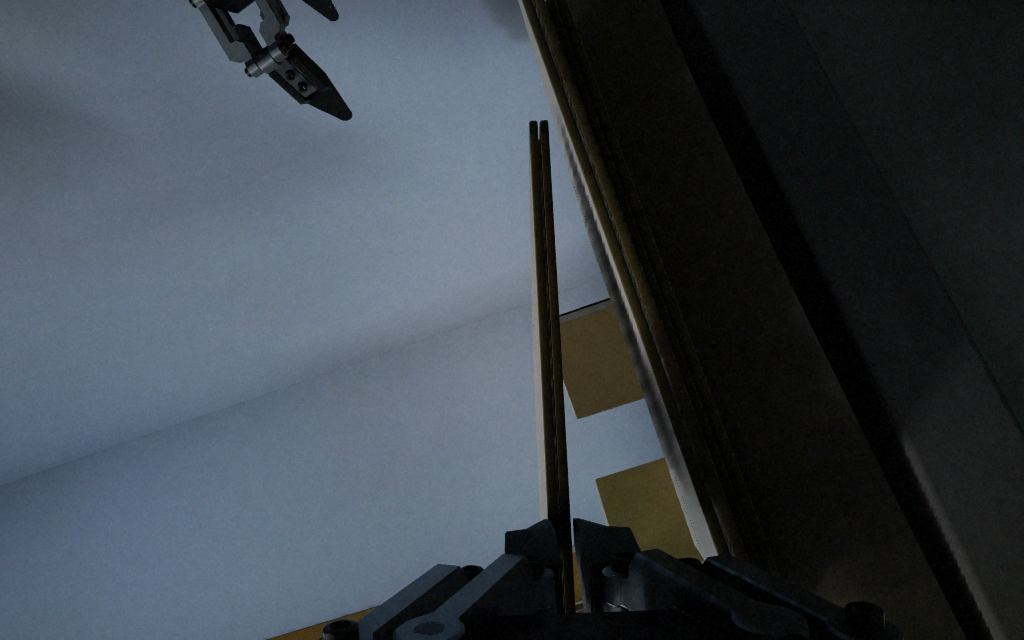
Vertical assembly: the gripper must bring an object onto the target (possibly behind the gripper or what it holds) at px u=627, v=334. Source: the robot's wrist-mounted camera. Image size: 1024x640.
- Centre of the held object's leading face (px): (555, 428)
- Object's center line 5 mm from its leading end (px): (543, 429)
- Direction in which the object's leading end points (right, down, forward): [1.00, -0.04, -0.01]
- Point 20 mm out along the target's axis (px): (585, 348)
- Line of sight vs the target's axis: 89°
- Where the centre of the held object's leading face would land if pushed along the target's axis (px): (649, 398)
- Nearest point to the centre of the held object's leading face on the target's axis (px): (537, 364)
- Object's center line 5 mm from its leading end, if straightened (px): (544, 432)
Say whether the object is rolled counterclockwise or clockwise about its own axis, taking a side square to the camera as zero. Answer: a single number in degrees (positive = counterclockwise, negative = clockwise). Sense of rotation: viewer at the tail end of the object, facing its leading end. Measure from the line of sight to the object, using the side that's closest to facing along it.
8
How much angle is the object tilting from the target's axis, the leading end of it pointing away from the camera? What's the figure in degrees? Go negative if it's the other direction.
8
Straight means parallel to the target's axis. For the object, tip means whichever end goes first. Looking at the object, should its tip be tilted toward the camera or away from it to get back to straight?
toward
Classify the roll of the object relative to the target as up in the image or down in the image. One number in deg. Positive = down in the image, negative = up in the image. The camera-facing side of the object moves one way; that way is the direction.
-2
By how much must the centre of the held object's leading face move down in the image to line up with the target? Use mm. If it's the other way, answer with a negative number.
-29.5
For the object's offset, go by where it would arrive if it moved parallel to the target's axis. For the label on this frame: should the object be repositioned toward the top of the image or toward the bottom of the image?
Top
